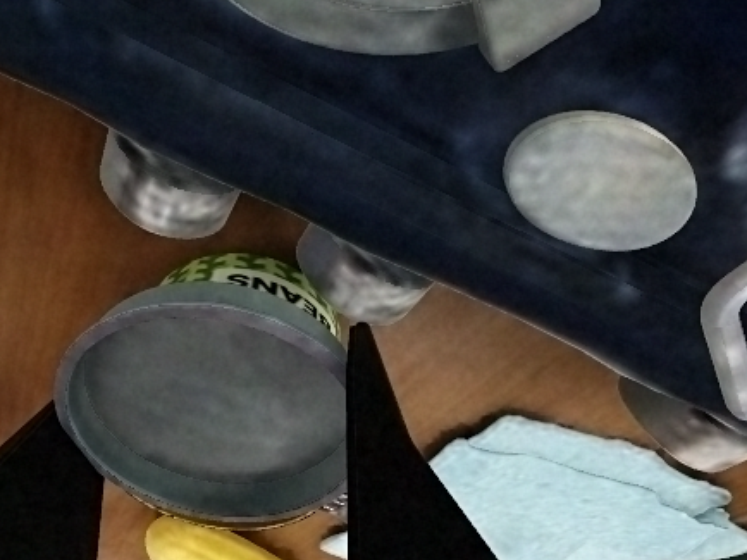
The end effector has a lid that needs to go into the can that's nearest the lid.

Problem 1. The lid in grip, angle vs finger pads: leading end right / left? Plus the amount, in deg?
0°
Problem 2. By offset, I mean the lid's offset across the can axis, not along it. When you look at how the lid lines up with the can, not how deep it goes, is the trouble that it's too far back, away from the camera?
No
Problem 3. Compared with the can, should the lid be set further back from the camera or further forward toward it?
Further back
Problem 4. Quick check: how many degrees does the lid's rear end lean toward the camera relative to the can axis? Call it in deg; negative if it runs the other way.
0
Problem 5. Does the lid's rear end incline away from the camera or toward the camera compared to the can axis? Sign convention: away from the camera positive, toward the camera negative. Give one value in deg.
0
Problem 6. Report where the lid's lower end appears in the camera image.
x=214, y=397
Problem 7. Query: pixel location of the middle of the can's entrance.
x=211, y=466
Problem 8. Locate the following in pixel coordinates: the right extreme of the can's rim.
x=329, y=492
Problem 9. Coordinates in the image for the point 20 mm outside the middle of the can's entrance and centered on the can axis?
x=198, y=536
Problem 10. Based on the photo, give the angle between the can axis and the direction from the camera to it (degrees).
55
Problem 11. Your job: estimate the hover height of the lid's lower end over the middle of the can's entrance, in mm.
2.8
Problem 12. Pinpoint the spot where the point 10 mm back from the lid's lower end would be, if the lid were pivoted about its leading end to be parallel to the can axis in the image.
x=206, y=433
